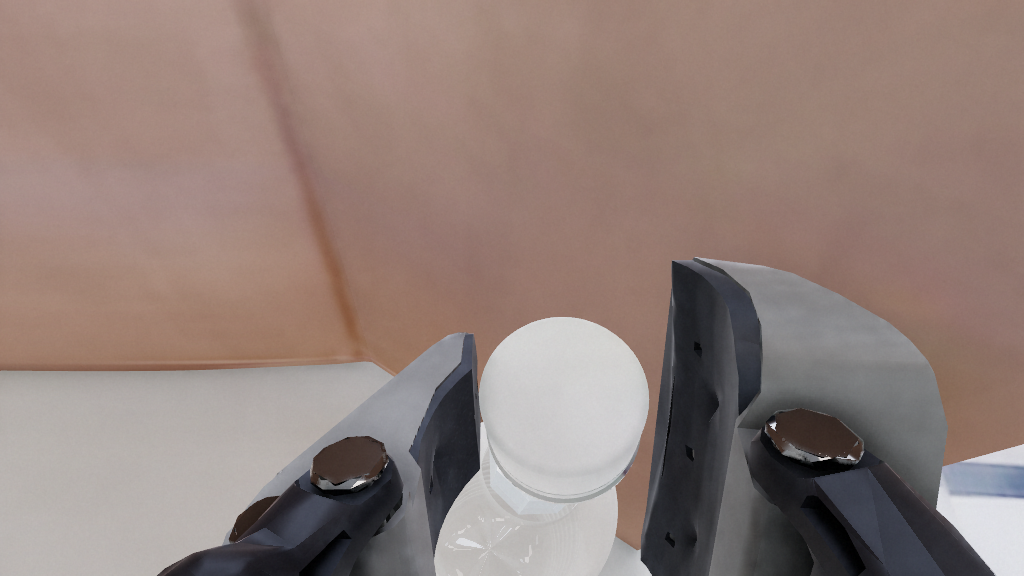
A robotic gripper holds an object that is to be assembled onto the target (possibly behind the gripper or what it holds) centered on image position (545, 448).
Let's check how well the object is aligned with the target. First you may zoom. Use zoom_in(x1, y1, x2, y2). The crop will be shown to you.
zoom_in(440, 280, 720, 560)
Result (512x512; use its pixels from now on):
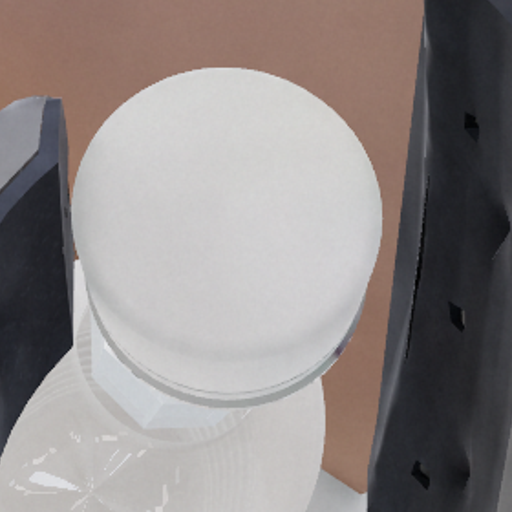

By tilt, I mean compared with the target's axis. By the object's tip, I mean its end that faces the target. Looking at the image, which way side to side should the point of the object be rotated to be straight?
Left
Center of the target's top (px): (193, 307)
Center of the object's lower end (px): (223, 262)
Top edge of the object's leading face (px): (217, 135)
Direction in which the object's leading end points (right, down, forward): [0.09, 0.54, 0.84]
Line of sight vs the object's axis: 18°
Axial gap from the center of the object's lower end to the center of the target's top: 19 mm
